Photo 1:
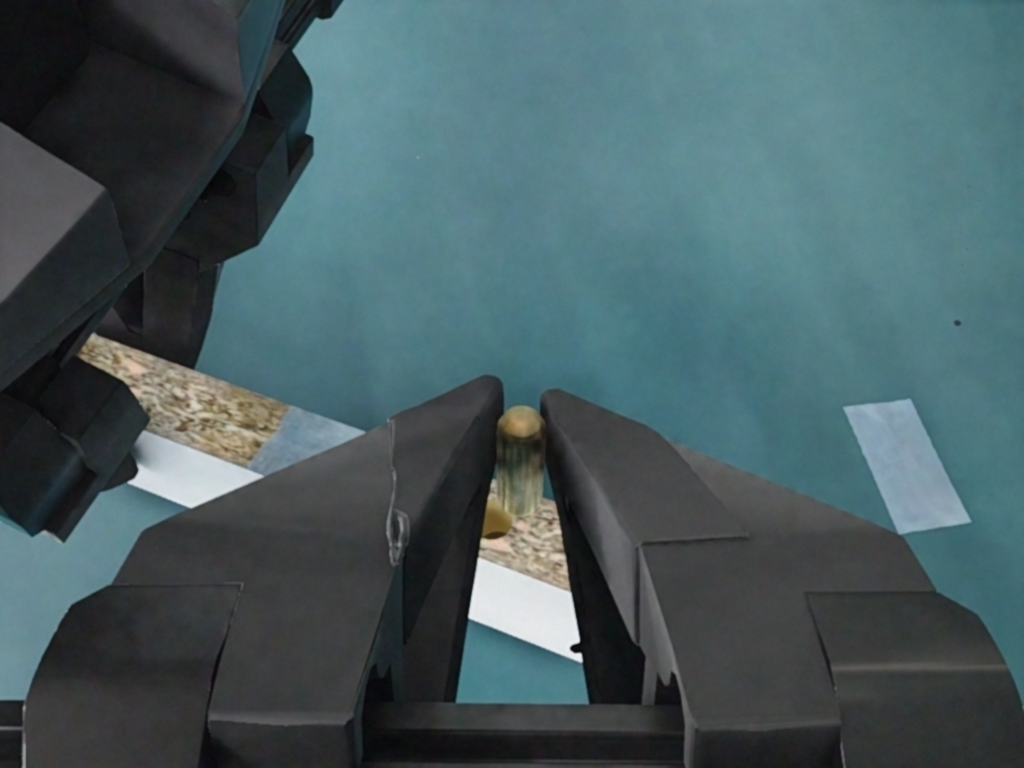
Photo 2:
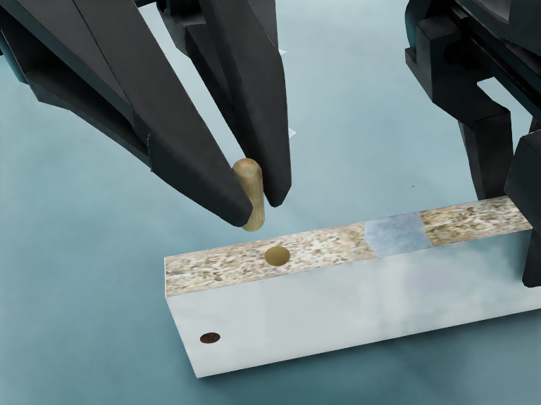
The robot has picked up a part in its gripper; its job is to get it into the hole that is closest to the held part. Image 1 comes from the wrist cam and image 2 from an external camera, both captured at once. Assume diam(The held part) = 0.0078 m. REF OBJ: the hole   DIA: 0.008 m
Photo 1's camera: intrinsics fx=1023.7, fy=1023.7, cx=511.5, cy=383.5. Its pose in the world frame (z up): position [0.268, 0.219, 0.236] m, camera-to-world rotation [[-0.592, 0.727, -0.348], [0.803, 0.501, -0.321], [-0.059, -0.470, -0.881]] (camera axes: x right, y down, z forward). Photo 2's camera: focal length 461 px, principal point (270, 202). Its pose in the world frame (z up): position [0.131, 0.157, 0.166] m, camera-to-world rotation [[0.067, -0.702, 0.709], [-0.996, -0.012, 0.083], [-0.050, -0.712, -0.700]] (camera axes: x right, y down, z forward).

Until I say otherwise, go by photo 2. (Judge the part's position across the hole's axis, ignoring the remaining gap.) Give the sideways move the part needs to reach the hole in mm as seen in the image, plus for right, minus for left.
+6.7 mm
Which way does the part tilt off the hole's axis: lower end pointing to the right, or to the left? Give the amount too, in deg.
left, 1°
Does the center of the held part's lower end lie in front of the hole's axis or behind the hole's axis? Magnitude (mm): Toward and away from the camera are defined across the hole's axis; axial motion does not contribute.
in front, 0.3 mm
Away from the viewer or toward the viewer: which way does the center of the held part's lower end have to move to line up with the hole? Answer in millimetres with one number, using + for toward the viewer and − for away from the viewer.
-0.3
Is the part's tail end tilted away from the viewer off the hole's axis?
no
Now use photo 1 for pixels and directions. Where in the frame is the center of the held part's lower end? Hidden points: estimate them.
(519, 502)
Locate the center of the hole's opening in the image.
(491, 520)
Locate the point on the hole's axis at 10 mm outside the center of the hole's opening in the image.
(487, 500)
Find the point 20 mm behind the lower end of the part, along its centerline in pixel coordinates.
(521, 437)
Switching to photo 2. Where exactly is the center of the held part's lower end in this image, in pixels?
(251, 223)
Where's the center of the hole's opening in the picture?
(277, 256)
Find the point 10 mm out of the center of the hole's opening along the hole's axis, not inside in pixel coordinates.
(276, 234)
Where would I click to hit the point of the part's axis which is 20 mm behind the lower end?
(247, 179)
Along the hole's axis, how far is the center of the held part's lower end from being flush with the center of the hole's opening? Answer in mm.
16.1 mm
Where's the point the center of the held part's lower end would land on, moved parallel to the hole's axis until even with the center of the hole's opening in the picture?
(255, 258)
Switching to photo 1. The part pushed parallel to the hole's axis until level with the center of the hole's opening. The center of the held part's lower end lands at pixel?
(523, 533)
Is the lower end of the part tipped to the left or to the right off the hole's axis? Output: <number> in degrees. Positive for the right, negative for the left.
-5
